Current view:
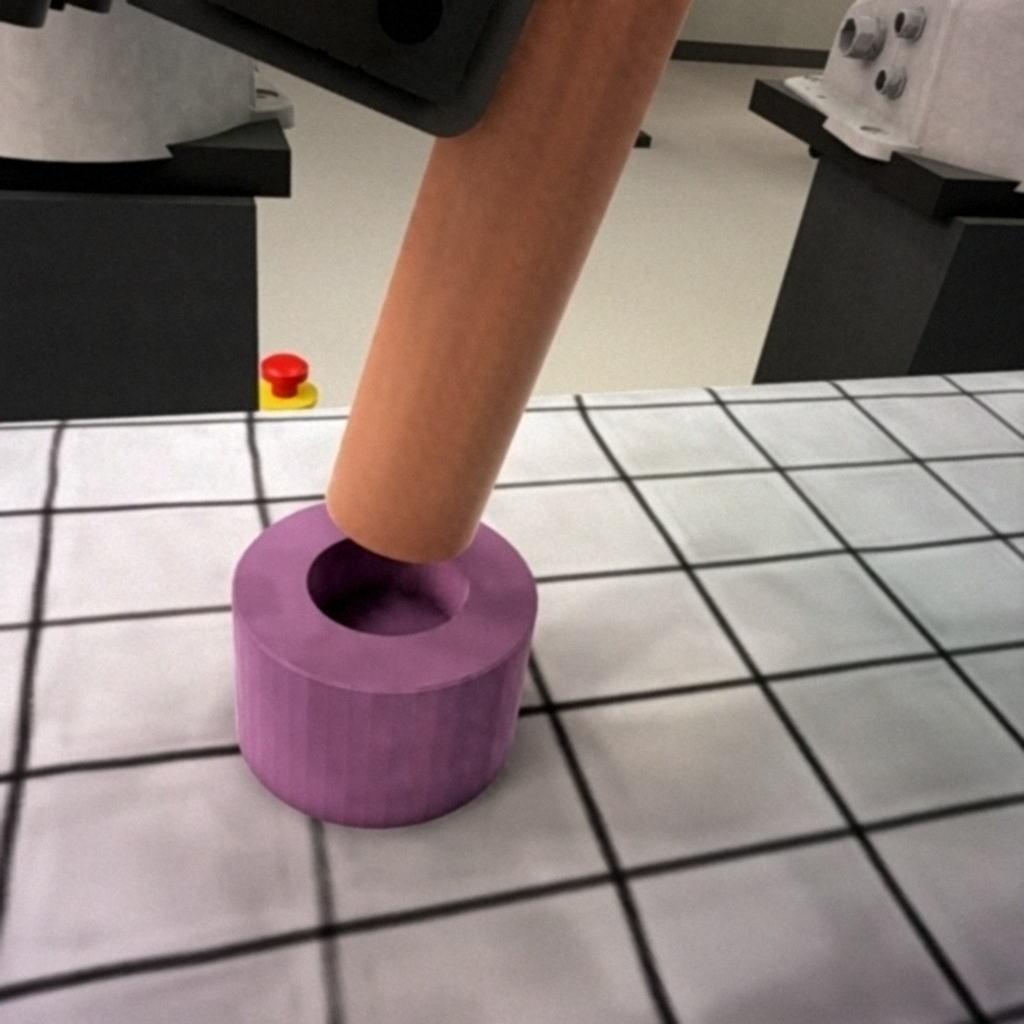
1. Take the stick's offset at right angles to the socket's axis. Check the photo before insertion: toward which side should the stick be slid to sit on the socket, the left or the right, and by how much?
The left, 1 mm
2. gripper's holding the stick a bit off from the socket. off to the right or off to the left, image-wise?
to the right
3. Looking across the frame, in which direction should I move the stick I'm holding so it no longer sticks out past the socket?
To the left.
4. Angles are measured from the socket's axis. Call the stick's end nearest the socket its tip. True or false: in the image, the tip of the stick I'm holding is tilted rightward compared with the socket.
False
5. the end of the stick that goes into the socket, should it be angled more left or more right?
right
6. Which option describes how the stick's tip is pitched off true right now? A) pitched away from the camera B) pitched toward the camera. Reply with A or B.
B
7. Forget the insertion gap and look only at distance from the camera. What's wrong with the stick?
Too far from the camera.
